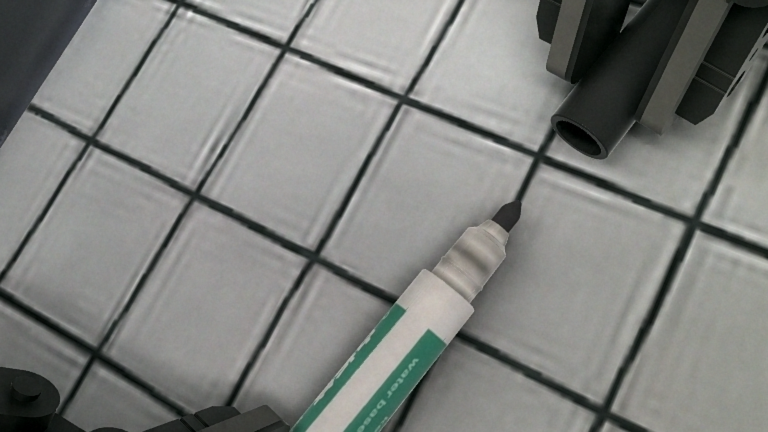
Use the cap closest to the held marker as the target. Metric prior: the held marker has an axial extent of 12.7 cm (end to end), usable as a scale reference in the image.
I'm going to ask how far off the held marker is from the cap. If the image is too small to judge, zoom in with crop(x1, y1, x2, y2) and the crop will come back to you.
crop(400, 40, 640, 280)
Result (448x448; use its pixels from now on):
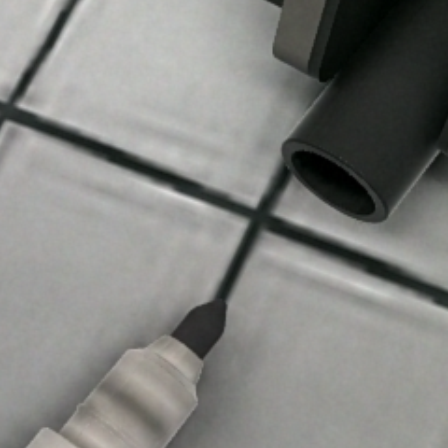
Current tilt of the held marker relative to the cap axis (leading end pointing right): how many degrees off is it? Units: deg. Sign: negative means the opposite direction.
1
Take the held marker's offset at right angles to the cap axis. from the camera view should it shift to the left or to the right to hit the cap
to the right
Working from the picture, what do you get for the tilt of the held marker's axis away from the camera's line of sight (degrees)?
76
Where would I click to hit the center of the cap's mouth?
(332, 183)
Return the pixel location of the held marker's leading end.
(223, 301)
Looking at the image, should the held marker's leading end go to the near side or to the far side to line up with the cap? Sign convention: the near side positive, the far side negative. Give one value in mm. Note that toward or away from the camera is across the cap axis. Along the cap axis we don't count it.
2.7
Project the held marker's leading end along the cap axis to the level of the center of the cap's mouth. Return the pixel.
(317, 181)
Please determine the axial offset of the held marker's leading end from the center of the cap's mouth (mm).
19.4
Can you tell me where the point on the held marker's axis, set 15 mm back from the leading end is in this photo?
(147, 395)
